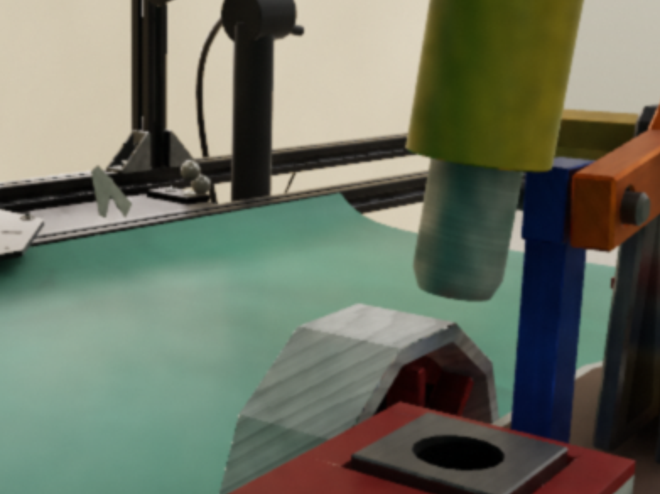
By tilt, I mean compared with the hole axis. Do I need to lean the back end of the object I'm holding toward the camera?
Yes.
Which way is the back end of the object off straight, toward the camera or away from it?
Away from the camera, by 1.5°.
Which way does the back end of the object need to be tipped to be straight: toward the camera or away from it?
The back end needs to be tipped toward the camera.
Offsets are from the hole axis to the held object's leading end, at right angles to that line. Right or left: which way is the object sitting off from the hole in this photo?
left
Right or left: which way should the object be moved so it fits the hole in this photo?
right
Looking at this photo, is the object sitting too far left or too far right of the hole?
It's sitting too far left.
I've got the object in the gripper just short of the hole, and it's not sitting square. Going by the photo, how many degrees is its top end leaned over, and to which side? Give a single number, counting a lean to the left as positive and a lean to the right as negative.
-6.1°
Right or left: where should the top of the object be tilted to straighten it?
left
